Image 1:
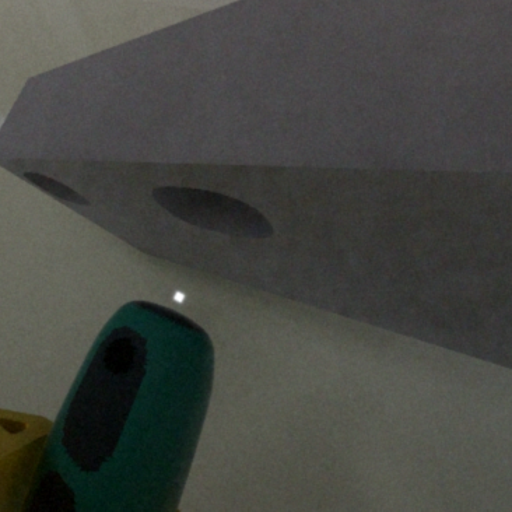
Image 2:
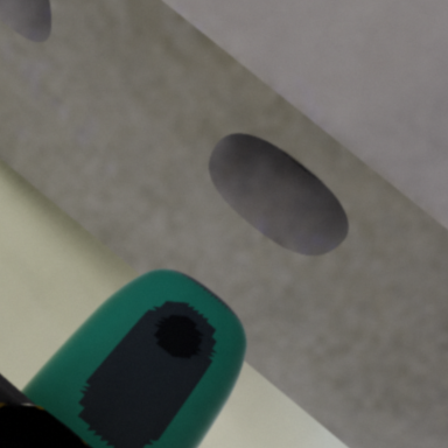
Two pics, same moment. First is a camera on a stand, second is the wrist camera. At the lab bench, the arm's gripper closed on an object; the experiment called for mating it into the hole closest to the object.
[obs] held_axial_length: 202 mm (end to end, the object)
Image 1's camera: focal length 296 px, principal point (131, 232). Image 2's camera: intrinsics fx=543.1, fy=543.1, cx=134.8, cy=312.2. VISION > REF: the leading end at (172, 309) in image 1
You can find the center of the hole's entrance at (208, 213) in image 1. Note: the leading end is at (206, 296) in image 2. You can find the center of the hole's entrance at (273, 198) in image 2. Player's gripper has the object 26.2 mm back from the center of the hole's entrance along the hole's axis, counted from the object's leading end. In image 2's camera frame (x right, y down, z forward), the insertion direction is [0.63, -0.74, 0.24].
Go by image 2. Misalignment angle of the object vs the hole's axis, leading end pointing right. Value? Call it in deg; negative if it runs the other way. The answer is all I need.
-1.2
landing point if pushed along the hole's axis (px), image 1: (211, 210)
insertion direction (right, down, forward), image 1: [0.40, -0.90, 0.17]
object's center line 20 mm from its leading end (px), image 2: (140, 381)

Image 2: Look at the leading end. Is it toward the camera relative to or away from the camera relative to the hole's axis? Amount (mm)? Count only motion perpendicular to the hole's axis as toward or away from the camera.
toward, 2.4 mm

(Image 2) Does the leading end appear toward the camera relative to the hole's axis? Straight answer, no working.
yes
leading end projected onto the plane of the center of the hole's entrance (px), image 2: (285, 199)
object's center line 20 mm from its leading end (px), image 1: (139, 393)

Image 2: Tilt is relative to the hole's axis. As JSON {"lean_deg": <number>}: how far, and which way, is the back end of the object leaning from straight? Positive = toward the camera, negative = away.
{"lean_deg": 1.5}

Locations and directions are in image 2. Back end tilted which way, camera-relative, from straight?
Toward the camera.

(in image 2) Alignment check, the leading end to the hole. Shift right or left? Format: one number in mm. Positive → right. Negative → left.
-1.9
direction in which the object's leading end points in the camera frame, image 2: [0.61, -0.74, 0.27]

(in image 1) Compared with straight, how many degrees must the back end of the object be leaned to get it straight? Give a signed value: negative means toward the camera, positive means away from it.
+1.9°

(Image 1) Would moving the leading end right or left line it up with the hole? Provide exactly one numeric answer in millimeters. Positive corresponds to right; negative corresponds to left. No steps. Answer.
-0.3

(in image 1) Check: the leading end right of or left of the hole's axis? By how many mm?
right, 0.3 mm
